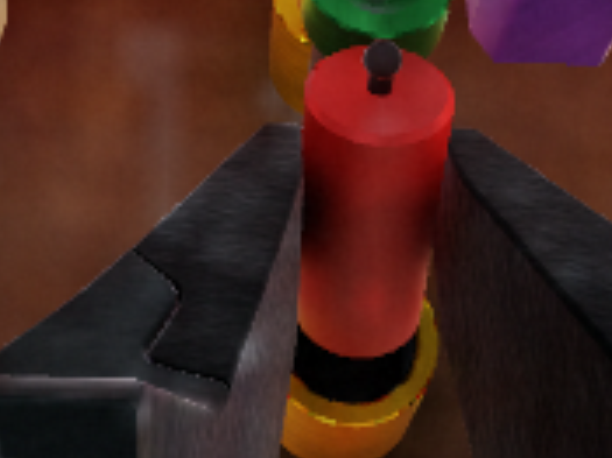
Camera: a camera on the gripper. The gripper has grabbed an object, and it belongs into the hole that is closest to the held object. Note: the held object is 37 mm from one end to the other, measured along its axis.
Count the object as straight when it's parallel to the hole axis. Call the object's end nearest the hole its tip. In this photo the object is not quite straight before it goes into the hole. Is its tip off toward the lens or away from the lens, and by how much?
Toward the lens, 16°
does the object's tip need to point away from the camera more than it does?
yes
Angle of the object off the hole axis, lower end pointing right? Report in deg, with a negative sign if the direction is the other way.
6
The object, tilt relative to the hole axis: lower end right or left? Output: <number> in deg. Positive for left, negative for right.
-6
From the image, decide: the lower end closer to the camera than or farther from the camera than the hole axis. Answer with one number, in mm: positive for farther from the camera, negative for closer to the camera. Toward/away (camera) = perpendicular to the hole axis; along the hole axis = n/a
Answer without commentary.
1.5
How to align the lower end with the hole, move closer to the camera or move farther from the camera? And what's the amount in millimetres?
1.5 mm closer
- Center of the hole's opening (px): [350, 334]
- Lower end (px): [356, 307]
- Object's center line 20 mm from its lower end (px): [370, 179]
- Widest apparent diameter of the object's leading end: 128 px
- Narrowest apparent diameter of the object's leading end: 103 px
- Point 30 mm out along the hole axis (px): [381, 217]
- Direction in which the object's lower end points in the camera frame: [-0.03, 0.80, 0.59]
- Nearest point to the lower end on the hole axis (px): [354, 320]
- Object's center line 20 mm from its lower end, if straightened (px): [377, 229]
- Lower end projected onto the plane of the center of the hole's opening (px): [353, 321]
